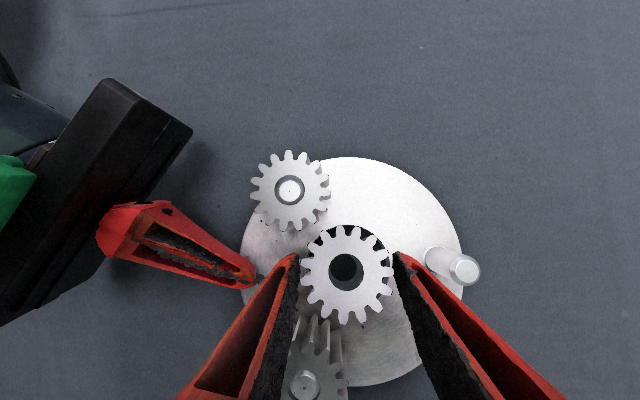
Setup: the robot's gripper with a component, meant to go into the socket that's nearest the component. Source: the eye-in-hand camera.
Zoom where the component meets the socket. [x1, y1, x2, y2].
[260, 200, 420, 360]
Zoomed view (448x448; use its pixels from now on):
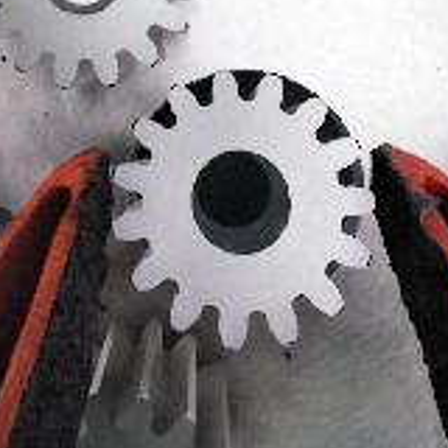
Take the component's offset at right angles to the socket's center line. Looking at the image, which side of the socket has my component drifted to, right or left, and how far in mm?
Left, 3 mm
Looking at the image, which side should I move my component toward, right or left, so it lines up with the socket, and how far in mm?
Right, 3 mm
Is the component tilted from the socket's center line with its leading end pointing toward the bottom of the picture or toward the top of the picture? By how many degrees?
10.4 deg down
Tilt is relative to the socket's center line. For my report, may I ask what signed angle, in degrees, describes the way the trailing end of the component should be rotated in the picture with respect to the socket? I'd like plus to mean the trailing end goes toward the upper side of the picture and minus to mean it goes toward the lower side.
-10.4°
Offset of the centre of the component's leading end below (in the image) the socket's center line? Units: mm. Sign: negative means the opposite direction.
-2
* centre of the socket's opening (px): (245, 186)
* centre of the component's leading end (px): (233, 188)
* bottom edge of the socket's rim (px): (246, 307)
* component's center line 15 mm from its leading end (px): (237, 195)
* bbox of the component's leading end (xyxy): [131, 84, 339, 303]
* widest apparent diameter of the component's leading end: 220 px
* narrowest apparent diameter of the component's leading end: 205 px
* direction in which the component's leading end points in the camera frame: [0.07, 0.26, 0.96]
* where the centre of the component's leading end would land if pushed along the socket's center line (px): (230, 177)
